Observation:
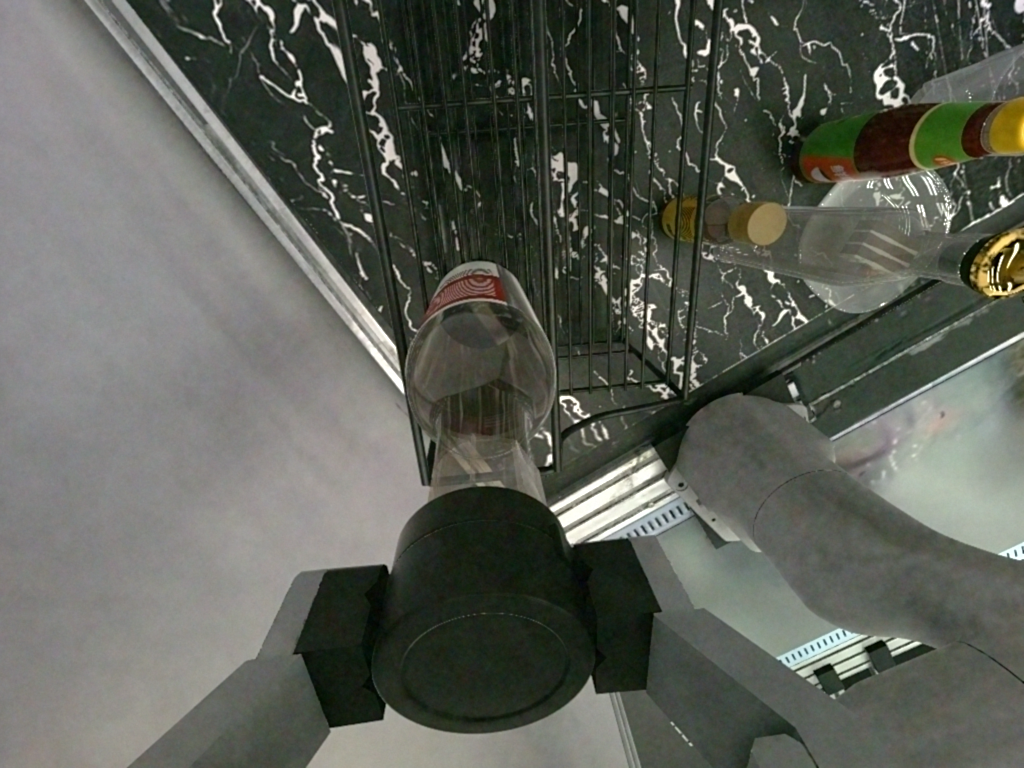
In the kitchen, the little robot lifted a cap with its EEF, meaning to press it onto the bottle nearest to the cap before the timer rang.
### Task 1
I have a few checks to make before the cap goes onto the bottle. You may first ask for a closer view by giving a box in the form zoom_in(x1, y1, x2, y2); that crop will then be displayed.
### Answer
zoom_in(230, 320, 610, 700)
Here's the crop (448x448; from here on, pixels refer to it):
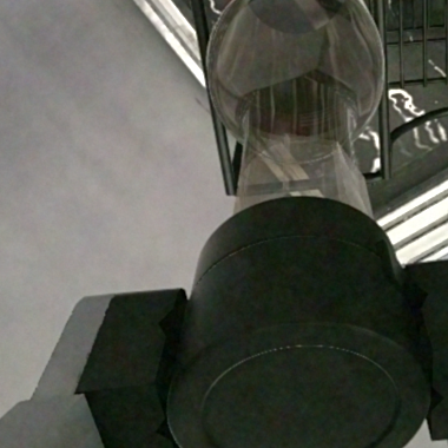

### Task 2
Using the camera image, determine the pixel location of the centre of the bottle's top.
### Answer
(300, 250)

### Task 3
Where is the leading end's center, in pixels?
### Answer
(298, 274)

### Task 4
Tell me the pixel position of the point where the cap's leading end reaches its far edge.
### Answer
(299, 343)

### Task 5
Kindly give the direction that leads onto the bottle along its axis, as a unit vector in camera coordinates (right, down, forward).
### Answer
[-0.07, -0.38, 0.92]

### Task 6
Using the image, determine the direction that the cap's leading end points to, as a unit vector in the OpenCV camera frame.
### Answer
[-0.08, -0.42, 0.90]

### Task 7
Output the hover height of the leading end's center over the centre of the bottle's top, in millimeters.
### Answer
11 mm

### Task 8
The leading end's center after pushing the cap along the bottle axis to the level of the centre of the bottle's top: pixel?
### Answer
(297, 231)

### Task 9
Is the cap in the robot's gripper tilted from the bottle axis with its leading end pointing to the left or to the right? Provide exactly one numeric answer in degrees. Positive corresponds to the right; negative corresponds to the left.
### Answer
-0.4

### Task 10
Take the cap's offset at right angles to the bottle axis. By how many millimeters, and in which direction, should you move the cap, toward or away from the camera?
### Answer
5 mm away from the camera

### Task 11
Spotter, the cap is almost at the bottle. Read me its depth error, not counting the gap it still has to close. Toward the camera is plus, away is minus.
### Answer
+5 mm

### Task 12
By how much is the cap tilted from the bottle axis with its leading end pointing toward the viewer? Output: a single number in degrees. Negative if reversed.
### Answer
+2.5
